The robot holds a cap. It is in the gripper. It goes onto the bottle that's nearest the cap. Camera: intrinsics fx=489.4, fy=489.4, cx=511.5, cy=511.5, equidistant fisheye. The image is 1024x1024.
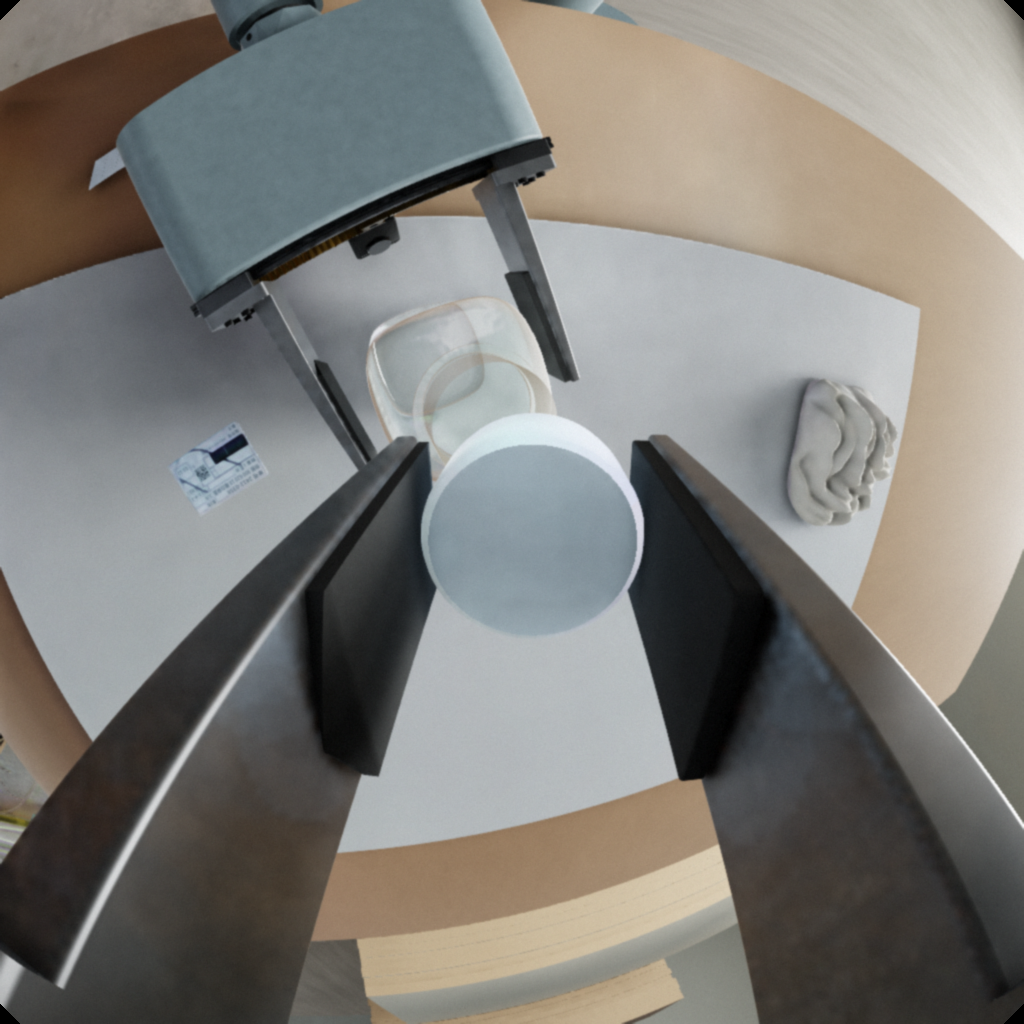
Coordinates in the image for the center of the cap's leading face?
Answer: (533,505)
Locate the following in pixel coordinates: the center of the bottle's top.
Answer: (496,425)
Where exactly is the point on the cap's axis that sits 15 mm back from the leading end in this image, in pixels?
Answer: (532,535)
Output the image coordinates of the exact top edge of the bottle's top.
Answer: (496,361)
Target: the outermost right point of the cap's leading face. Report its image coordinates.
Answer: (625,505)
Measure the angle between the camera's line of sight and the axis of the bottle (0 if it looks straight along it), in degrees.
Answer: 19
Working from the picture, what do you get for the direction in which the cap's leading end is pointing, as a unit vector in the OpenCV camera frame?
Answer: [0.05, -0.35, 0.94]
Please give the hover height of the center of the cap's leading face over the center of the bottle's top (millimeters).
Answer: 32.1
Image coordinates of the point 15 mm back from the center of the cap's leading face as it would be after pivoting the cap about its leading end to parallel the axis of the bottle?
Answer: (559,538)
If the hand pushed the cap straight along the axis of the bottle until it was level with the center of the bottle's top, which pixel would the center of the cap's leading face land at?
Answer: (495,458)
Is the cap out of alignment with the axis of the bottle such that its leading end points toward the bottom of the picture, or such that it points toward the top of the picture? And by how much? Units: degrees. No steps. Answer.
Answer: 4° down
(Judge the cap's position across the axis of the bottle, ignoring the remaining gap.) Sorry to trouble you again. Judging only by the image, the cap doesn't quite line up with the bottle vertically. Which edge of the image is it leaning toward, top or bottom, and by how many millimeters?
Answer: Bottom, 8.6 mm
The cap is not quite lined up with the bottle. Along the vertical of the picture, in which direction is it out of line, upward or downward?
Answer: Downward
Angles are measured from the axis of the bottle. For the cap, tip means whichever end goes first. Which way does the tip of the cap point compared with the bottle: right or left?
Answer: Right
